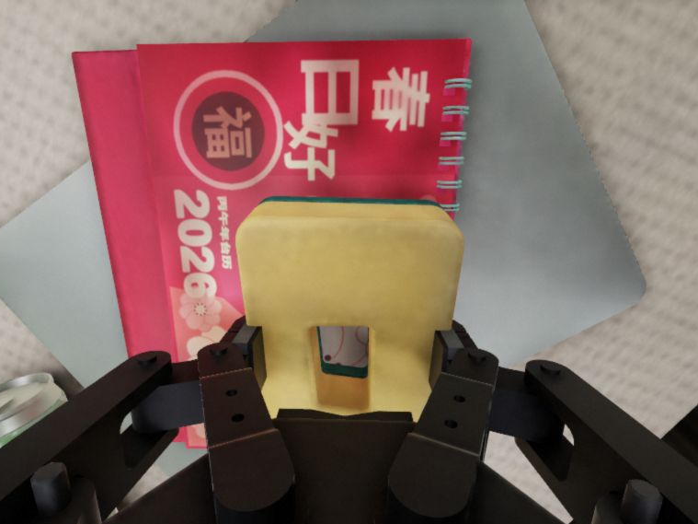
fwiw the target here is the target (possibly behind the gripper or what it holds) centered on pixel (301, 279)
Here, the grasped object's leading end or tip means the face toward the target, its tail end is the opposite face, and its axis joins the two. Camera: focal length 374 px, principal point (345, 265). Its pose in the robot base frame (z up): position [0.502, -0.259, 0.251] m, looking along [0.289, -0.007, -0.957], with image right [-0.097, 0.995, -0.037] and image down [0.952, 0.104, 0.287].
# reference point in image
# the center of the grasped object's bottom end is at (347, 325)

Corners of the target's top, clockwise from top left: (129, 38), (467, 38), (429, 457), (186, 448)
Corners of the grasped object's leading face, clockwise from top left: (253, 194), (449, 199), (418, 424), (272, 419)
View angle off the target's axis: 21 degrees
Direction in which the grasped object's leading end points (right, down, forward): [0.02, -0.41, 0.91]
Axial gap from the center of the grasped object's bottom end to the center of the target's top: 29.4 mm
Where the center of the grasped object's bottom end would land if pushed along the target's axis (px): (349, 299)

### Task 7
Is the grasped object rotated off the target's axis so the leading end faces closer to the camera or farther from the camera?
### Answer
Closer

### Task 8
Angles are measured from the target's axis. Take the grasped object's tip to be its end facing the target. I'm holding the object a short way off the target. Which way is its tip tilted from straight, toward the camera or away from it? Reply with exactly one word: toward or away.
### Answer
toward

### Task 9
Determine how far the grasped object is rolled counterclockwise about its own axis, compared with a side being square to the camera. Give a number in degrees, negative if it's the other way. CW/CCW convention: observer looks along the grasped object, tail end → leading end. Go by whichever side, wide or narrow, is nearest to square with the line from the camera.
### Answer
0

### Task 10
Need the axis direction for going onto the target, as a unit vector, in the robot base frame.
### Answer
[0.00, 0.00, -1.00]

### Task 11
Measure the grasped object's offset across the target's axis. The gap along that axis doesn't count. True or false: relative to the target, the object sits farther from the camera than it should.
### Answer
True

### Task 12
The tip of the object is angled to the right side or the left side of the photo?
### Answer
It is angled to the left side.

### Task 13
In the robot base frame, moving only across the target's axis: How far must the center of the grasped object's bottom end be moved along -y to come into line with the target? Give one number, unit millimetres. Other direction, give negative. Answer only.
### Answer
+24.9

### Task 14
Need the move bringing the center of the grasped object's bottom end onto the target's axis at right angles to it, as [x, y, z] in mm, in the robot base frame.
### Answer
[-8.2, -24.9, 0.0]
